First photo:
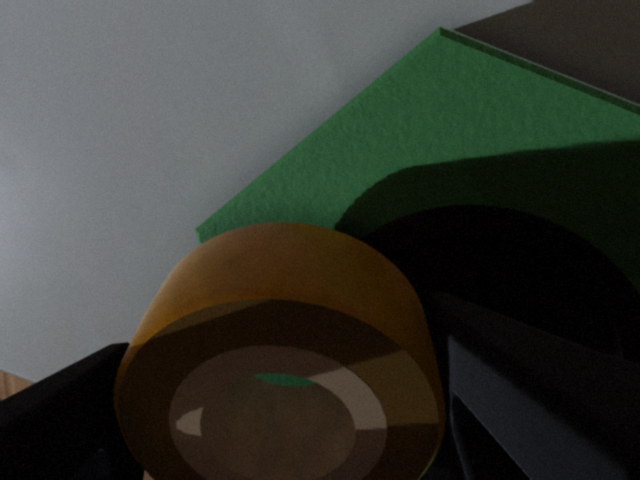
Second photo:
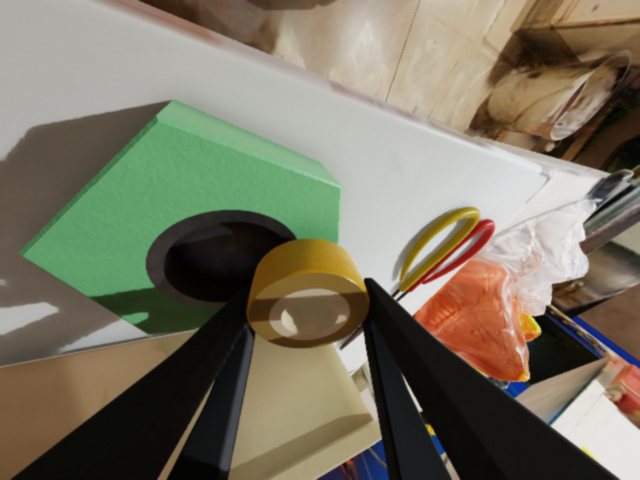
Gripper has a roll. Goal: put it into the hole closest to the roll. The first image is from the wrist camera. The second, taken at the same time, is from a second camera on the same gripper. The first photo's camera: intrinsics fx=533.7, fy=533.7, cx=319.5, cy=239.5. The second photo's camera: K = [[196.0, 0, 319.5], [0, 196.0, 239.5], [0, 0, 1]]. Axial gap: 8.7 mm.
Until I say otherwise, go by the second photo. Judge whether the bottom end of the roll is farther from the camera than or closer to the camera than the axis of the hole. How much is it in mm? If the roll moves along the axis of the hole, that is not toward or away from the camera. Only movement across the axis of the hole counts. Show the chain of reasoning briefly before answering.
The second photo: leading end at (307, 279), hole at (235, 268)
The first photo: leading end at (290, 339), hole at (468, 363)
Let g be the gap along the axis, d the offset away from the second photo's camera, and s the offset to the right in the second photo
s ≈ 26.8 mm
In the second photo it looks 7.8 mm out along the axis: 0.74 g + 0.66 d - 0.14 s = 7.8
In the first photo it looks -0.1 mm out along the axis: 0.54 g - 0.84 d + 0.07 s = -0.1
Solving: g = 8.6 mm, d = 7.9 mm
So: Farther, 7.9 mm

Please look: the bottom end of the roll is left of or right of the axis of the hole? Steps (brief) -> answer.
Leading end at (307, 279), hole at (235, 268)
Gap along the axis ≈ 8.7 mm
Pushed straight in, it lands at (301, 264)
Its miss has a component of 65.3 px right
Scale that way ≈ 2.44 px/mm
Offset = 65.3 / 2.44 = 26.8 mm
So: Right

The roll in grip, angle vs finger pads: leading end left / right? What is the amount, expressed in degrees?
Left, 5 degrees

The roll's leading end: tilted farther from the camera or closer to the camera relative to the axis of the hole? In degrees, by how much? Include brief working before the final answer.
Leading end at (307, 279)
10 mm back along its center line: (308, 297)
If it were straight, that would be at (314, 299)
The difference has a component of 2.3 px closer to the camera
At about 1.37 px/mm, that's 2.3 / 1.37 = 1.7 mm
Its back end leans asin(1.7 / 10) = 10° that way, so its leading end points farther from the camera
So: Farther, 10 degrees

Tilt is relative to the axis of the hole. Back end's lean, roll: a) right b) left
b

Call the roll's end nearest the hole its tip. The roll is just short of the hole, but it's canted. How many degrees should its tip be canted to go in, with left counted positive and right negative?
+14°
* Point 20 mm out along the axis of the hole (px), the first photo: (461, 448)
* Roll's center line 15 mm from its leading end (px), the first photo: (280, 411)
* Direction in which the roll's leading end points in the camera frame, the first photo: [0.04, -0.48, 0.88]
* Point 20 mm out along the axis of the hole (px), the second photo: (238, 314)
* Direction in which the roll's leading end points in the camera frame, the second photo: [-0.11, -0.55, 0.83]
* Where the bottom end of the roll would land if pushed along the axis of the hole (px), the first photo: (307, 314)
